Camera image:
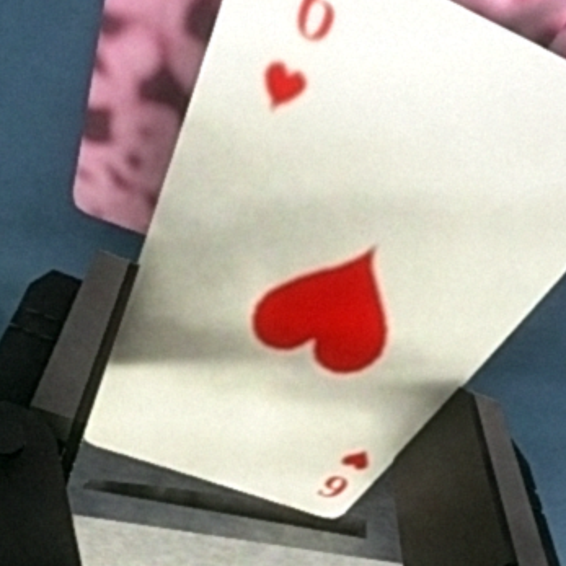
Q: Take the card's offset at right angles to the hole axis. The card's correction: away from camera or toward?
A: Toward the camera.

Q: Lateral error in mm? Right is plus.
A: -3.2 mm

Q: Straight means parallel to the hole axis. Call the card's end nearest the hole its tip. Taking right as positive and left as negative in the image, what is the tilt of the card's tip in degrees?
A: -15°

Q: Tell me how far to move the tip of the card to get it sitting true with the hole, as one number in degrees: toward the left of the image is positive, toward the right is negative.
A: -15°

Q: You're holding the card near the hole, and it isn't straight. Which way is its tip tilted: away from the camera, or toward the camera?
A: toward

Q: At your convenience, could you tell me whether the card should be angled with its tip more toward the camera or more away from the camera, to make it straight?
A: Away
